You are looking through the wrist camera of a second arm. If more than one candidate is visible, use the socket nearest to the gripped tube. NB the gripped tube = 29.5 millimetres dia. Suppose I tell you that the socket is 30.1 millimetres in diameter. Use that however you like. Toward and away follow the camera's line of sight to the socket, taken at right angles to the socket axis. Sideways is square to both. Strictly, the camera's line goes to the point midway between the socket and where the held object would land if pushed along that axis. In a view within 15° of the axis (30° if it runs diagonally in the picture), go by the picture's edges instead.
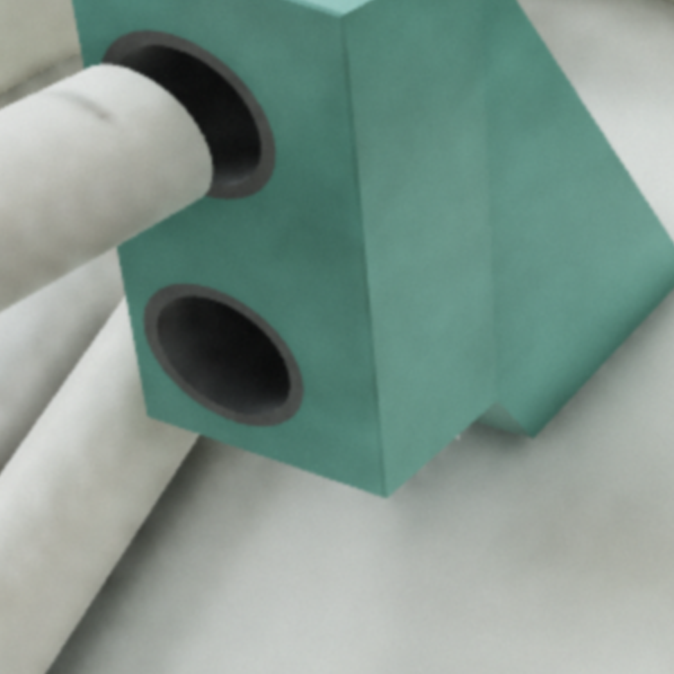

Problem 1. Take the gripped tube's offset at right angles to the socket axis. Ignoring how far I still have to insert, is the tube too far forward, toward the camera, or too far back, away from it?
It's too far back.

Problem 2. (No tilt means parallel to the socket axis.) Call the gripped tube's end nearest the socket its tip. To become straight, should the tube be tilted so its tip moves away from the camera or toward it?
It should be tilted so its tip moves away from the camera.

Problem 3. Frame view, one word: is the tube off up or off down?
up
